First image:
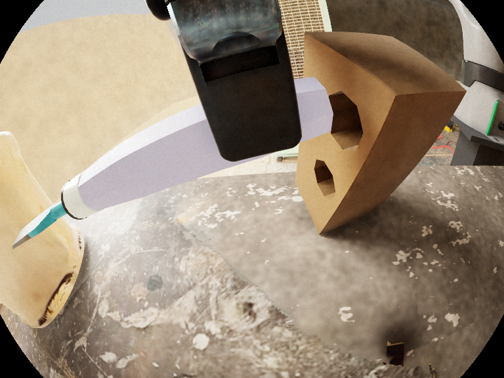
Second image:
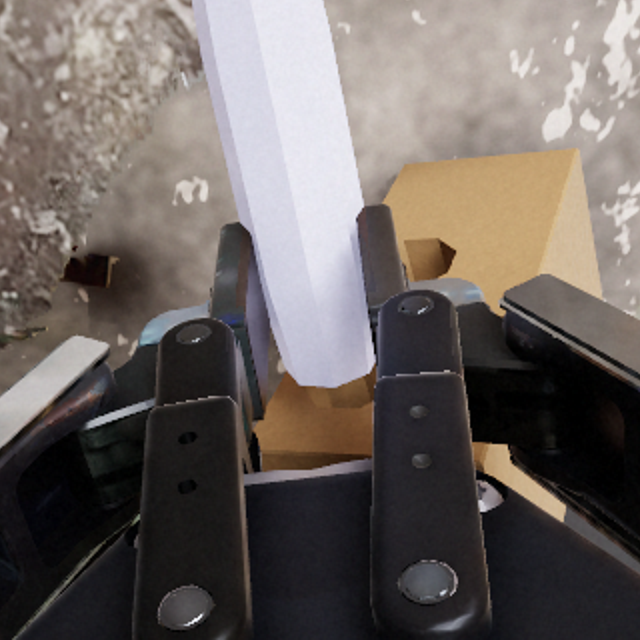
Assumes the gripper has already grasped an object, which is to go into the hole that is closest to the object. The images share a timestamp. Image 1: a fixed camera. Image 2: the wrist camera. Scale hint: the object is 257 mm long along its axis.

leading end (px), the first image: (319, 105)
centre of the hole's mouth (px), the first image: (342, 121)
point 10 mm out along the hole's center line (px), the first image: (321, 127)
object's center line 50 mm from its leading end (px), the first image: (178, 150)
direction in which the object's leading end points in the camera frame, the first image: [0.95, -0.30, -0.07]
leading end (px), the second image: (332, 360)
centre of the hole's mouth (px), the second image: (355, 373)
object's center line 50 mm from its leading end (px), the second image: (284, 134)
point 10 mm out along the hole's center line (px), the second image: (343, 337)
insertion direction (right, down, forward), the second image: [0.28, 0.82, 0.50]
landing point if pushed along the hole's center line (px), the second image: (347, 401)
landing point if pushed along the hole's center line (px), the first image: (345, 100)

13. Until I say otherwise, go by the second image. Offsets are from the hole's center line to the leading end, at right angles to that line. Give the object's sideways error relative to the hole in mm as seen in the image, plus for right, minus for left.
-4 mm

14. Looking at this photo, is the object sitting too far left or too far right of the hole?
It's sitting too far left.

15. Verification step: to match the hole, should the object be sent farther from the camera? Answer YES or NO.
YES

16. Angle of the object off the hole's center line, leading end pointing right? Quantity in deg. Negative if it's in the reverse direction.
-6

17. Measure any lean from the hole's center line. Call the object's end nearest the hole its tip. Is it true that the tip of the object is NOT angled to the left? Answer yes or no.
no

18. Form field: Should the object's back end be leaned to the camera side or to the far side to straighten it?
The back end should be leaned 2° to the camera side.
